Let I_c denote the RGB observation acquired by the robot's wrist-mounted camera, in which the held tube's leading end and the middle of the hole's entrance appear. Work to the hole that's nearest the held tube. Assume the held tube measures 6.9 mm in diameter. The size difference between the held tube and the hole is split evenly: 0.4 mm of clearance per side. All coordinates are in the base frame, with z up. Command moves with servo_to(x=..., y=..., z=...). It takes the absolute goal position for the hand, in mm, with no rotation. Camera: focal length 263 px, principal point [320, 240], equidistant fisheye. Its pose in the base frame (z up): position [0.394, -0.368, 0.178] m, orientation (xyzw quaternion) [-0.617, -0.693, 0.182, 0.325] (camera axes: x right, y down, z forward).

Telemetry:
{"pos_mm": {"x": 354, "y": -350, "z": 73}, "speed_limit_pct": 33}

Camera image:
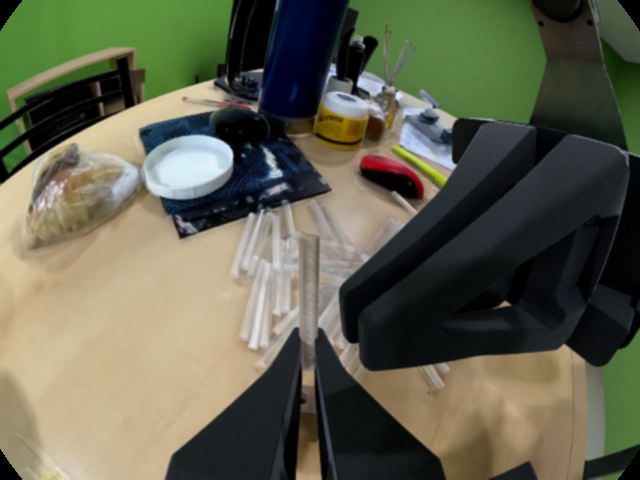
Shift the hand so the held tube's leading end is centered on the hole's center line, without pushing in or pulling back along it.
servo_to(x=352, y=-353, z=72)
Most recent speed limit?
33%
